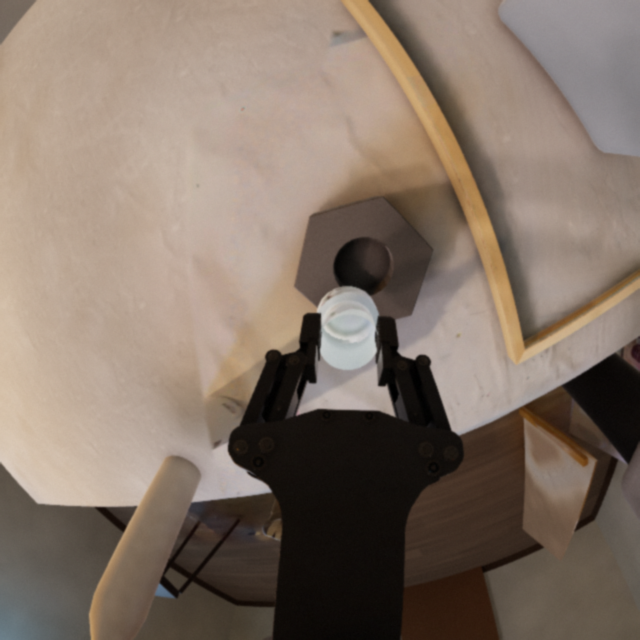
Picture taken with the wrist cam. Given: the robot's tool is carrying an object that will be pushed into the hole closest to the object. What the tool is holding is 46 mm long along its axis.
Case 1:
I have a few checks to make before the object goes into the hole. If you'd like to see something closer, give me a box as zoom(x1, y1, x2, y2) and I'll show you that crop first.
zoom(240, 200, 420, 380)
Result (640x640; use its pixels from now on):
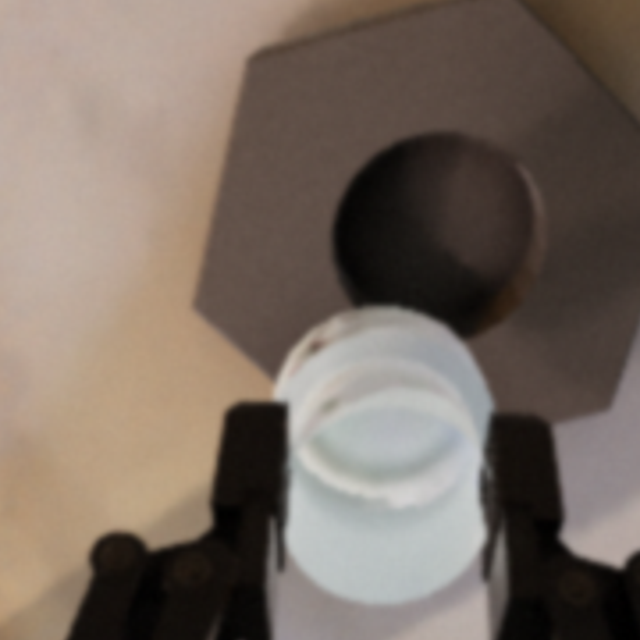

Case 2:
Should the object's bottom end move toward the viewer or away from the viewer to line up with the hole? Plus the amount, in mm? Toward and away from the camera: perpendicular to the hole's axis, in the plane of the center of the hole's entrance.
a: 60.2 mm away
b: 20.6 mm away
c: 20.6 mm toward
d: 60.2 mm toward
c

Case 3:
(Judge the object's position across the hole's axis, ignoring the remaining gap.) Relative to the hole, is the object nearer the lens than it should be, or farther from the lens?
Farther

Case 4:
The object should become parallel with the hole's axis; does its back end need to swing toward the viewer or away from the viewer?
away

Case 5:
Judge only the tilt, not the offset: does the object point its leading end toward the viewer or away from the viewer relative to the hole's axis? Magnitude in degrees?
away, 3°
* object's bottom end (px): [378, 408]
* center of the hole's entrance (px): [439, 240]
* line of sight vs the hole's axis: 14°
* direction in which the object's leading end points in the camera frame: [0.06, -0.33, 0.94]

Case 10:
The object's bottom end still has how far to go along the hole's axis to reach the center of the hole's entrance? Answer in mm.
Hard to tell from nearly end-on: roughly 11 to 34 mm. A side view would settle it.
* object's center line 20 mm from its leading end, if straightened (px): [381, 454]
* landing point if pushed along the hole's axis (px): [374, 354]
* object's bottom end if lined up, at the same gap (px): [453, 279]
